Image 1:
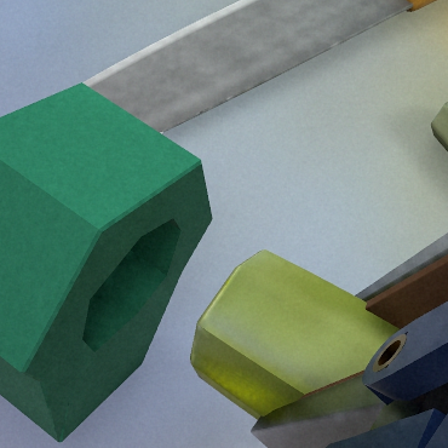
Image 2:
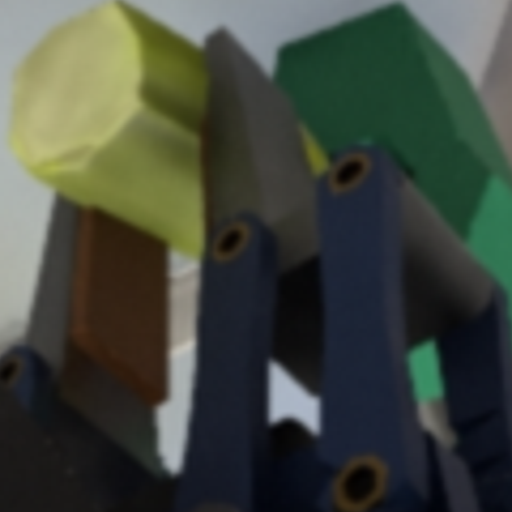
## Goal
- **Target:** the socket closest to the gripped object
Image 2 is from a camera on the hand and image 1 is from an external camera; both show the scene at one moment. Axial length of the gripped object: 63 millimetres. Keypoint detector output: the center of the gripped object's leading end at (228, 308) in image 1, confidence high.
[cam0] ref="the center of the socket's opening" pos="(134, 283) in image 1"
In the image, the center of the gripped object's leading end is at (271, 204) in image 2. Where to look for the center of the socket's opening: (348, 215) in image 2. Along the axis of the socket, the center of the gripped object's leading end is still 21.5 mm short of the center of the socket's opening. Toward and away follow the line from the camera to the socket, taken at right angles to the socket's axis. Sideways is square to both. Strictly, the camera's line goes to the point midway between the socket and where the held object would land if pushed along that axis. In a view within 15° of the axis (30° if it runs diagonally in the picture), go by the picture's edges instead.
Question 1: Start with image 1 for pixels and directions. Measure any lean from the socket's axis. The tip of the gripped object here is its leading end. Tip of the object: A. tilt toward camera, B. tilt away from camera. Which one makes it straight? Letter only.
A

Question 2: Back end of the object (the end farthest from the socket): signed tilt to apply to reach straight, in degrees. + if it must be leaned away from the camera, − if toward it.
6°

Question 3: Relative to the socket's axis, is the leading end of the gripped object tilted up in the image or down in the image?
Down
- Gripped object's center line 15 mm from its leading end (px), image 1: (284, 344)
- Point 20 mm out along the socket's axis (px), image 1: (203, 333)
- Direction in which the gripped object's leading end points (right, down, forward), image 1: [-0.83, -0.47, 0.31]
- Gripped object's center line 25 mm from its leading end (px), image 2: (202, 161)
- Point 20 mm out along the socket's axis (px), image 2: (298, 175)
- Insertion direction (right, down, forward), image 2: [0.59, 0.49, 0.64]
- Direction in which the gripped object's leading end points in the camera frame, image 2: [0.56, 0.41, 0.72]
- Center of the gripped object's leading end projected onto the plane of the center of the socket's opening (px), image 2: (327, 245)
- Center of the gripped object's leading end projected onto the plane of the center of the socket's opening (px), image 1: (153, 255)

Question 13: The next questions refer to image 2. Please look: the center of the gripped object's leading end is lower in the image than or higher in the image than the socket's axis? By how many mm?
7.6 mm lower
